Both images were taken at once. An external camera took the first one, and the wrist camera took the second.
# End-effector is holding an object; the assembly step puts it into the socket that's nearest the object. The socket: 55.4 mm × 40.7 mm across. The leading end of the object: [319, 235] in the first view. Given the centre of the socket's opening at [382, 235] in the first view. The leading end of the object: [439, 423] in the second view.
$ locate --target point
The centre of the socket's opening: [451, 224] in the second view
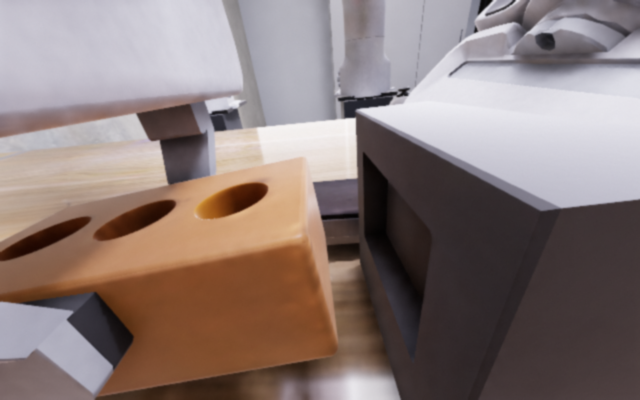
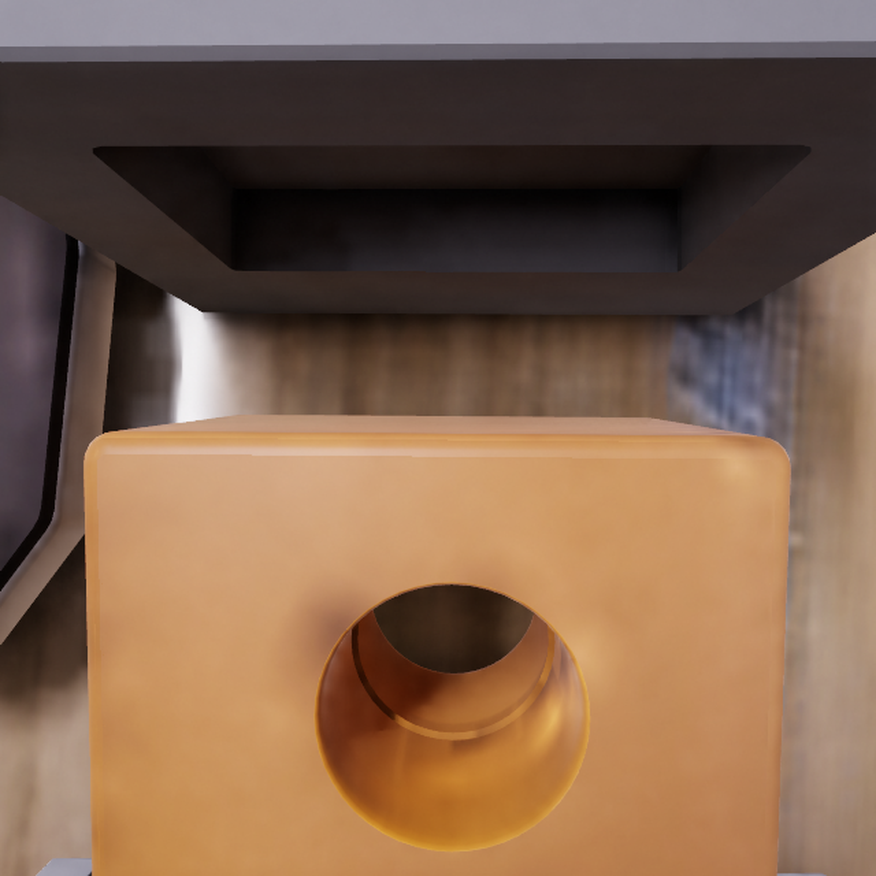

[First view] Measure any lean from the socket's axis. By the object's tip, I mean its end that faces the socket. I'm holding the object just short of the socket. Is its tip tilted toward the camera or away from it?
Toward the camera.

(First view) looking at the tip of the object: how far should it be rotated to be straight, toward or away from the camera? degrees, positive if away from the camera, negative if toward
+3.3°

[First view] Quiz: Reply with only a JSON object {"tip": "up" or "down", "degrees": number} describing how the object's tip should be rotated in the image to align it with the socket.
{"tip": "down", "degrees": 4.5}

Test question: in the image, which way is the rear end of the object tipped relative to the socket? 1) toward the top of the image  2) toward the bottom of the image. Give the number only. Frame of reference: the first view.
2

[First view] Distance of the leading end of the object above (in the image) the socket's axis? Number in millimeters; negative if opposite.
2.3

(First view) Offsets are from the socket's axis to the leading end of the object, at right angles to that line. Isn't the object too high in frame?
Yes

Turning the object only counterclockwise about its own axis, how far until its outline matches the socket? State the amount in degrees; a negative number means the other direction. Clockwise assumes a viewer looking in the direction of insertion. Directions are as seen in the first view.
0.7

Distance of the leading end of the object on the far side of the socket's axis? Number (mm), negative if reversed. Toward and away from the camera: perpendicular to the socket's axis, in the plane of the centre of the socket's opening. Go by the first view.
-0.6

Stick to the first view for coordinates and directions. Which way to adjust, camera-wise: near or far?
Far.
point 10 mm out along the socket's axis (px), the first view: [351, 238]
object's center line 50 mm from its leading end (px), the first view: [171, 264]
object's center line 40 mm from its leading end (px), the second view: [436, 825]
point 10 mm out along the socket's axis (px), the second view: [450, 323]
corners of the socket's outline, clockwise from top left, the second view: [84, 146], [819, 144], [679, 272], [233, 271]
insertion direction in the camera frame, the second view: [0.01, -1.00, 0.03]
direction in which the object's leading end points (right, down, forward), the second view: [0.01, -1.00, -0.06]
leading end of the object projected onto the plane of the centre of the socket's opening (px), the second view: [441, 217]
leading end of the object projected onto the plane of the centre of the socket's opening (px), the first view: [382, 227]
